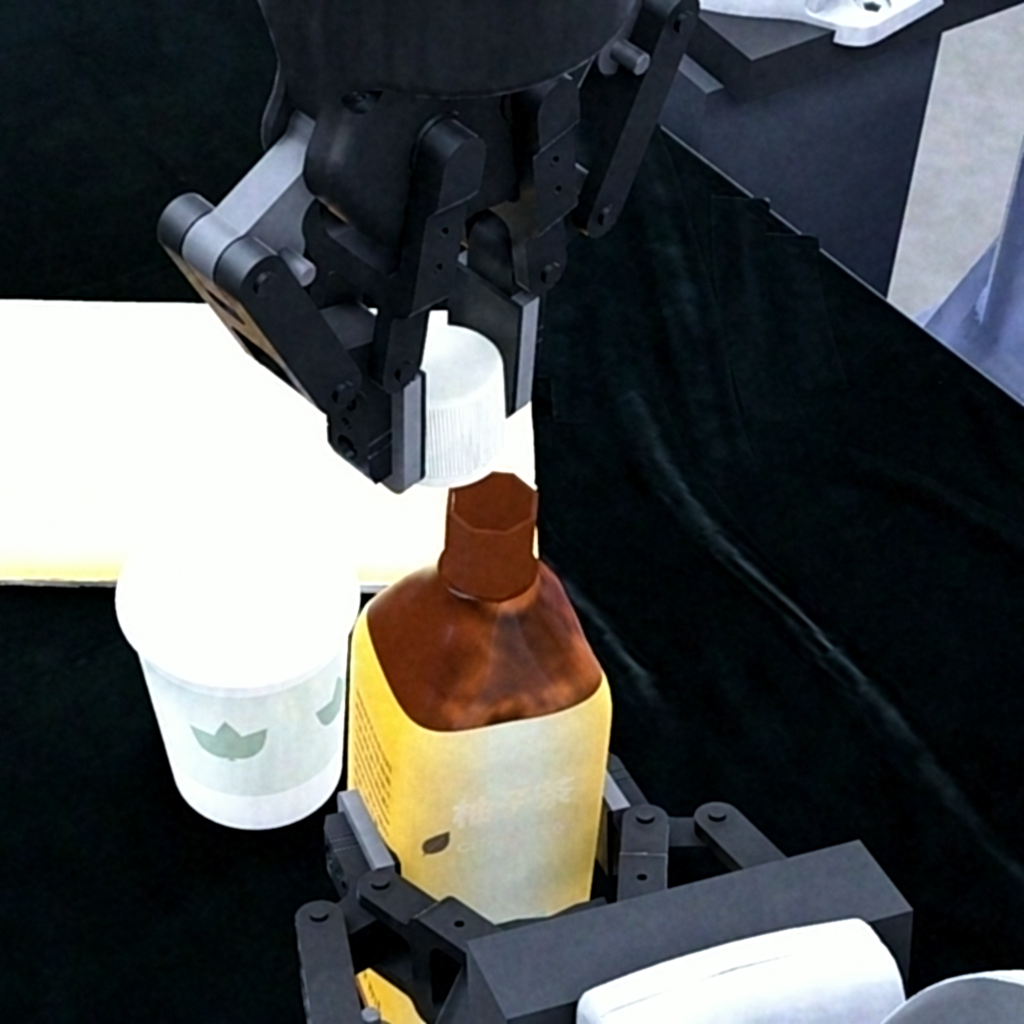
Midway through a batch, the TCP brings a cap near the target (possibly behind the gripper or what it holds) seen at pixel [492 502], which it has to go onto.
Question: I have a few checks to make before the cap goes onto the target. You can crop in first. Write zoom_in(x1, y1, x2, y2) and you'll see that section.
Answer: zoom_in(270, 270, 630, 630)
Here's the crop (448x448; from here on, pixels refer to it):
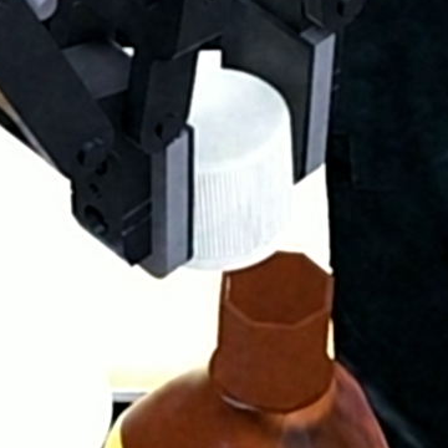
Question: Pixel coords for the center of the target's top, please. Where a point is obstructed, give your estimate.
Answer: [276, 288]
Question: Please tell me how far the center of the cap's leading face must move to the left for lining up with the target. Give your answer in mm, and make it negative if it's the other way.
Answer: -12.1
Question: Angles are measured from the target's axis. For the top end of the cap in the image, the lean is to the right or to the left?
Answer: left
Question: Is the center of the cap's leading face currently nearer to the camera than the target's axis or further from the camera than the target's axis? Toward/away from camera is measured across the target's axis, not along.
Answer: nearer
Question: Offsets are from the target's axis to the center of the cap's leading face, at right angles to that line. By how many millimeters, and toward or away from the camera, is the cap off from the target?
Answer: 3.0 mm toward the camera.
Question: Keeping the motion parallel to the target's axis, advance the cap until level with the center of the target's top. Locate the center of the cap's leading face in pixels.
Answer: [213, 295]
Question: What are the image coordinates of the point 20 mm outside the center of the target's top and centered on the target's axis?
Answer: [281, 212]
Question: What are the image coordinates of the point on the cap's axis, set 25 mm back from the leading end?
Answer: [209, 117]
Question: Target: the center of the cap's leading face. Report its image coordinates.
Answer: [216, 218]
